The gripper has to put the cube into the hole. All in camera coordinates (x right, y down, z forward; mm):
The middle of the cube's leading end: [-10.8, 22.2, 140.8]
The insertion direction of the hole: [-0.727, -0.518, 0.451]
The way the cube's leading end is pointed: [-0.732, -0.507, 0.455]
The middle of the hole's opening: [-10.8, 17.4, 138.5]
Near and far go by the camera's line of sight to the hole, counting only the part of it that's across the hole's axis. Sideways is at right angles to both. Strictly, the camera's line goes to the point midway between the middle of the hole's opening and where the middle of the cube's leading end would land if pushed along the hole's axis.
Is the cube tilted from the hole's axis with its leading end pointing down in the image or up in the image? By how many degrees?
1° down
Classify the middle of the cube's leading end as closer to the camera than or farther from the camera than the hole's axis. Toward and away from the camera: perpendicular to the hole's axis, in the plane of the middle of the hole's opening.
Farther
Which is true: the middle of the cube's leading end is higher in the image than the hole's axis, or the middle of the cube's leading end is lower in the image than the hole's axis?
Lower
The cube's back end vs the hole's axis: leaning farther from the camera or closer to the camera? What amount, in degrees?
0°
